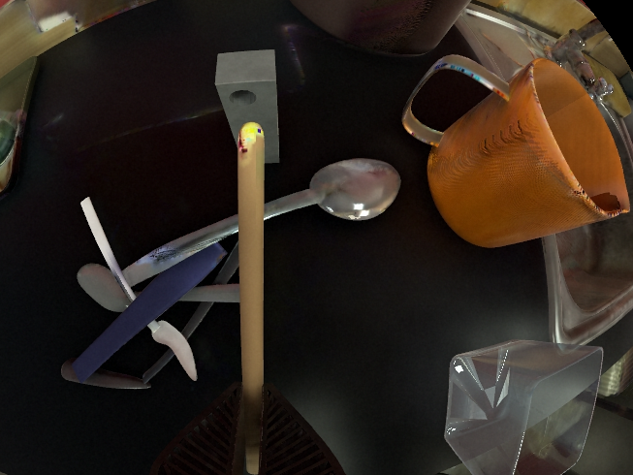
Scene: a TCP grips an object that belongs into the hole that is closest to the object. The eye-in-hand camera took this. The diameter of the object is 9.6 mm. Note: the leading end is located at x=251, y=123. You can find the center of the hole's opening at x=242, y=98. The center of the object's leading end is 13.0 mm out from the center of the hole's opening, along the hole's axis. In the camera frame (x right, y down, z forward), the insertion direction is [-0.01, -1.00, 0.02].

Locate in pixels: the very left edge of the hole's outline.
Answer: x=228, y=98
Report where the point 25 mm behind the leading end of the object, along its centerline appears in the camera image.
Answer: x=251, y=185
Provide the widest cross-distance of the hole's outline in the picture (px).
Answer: 27
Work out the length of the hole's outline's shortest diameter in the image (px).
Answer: 15
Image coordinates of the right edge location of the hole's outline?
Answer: x=256, y=98
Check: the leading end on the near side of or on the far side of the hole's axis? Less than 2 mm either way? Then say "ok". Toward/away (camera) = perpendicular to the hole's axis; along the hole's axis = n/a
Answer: ok
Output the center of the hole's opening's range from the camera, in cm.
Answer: 12.1 cm
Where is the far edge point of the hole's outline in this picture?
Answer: x=242, y=105
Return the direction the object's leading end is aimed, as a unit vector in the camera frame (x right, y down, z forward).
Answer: [-0.01, -1.00, -0.04]
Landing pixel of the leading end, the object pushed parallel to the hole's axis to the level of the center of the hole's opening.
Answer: x=251, y=96
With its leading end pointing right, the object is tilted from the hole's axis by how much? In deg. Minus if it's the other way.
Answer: 0
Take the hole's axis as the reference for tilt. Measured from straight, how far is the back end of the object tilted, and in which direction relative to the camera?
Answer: 3°, away from the camera
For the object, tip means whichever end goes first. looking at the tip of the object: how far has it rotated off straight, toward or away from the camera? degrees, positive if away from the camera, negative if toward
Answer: -3°
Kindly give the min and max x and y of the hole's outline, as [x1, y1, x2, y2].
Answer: [229, 90, 256, 105]
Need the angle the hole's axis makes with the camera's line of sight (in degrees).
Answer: 54
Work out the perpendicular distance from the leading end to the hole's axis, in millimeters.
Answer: 3.5
